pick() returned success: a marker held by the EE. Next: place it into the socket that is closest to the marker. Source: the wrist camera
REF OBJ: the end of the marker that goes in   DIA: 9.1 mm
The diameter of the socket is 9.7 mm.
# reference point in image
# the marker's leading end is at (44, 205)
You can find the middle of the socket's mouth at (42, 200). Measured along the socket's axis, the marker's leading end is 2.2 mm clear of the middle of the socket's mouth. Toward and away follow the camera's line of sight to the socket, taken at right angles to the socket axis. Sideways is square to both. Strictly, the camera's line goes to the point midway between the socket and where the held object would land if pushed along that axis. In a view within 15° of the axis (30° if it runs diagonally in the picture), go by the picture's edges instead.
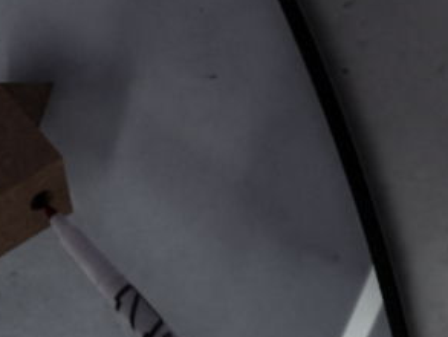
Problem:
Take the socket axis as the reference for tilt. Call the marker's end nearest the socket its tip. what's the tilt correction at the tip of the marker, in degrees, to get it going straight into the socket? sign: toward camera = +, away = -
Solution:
-3°

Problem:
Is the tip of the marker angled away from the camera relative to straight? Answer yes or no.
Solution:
no

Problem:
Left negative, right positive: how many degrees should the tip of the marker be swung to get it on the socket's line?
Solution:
2°

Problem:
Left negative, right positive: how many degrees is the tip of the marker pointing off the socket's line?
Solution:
-2°

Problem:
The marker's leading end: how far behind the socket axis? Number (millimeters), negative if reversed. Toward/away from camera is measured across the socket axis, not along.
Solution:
+0.4

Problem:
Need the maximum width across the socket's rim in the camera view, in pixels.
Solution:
28

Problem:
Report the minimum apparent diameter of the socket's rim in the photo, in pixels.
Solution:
15

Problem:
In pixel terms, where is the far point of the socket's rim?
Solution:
(46, 205)

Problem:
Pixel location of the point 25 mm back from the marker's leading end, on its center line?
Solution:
(88, 255)

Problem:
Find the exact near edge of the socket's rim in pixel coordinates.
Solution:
(37, 194)

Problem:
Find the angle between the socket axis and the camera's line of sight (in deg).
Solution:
57

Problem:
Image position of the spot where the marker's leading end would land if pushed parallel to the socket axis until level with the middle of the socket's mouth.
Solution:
(41, 201)
